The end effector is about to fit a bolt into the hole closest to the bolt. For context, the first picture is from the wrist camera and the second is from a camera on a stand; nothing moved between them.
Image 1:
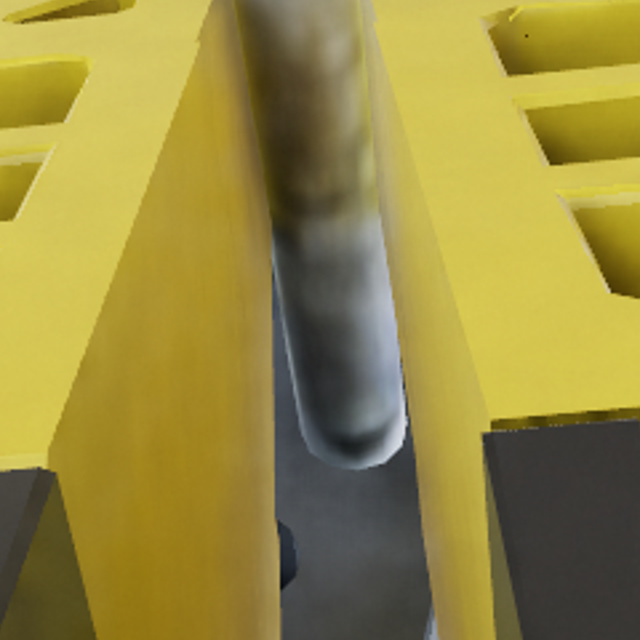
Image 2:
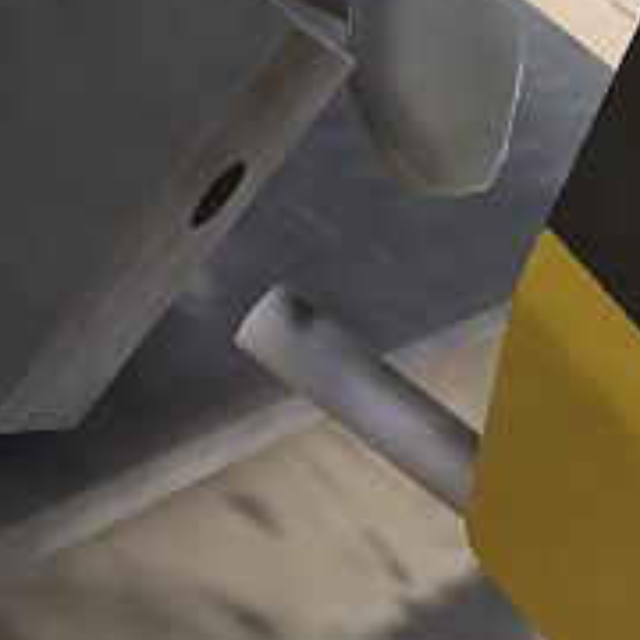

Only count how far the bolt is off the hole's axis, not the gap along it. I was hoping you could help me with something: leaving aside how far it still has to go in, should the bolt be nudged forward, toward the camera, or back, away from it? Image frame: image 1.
forward
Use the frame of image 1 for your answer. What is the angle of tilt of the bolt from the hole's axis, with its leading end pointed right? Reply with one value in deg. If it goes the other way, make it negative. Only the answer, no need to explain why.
+1
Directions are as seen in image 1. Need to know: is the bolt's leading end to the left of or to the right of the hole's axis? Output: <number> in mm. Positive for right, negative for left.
+7.5
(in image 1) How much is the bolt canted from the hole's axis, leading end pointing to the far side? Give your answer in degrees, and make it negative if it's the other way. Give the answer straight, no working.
0
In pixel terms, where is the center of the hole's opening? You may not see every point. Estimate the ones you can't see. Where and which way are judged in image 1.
[245, 556]
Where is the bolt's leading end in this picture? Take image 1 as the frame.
[353, 427]
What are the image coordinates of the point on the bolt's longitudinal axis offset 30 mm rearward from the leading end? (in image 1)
[307, 86]
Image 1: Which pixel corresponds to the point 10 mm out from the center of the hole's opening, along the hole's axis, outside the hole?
[228, 468]
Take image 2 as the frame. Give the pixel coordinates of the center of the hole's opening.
[218, 195]
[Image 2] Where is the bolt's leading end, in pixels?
[260, 313]
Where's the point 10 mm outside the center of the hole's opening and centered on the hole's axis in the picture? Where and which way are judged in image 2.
[321, 276]
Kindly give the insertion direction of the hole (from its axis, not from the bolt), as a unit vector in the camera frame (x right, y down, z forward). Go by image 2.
[-0.79, -0.62, -0.02]
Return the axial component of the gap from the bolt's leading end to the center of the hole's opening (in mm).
9.4 mm
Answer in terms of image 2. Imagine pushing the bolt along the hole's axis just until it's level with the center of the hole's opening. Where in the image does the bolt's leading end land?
[159, 234]
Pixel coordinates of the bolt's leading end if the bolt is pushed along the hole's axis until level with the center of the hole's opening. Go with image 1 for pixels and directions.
[362, 511]
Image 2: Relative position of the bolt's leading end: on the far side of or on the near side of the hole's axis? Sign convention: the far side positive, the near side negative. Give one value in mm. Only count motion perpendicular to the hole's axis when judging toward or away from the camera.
-5.9
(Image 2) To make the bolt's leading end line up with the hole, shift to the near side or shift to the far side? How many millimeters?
far side, 5.9 mm
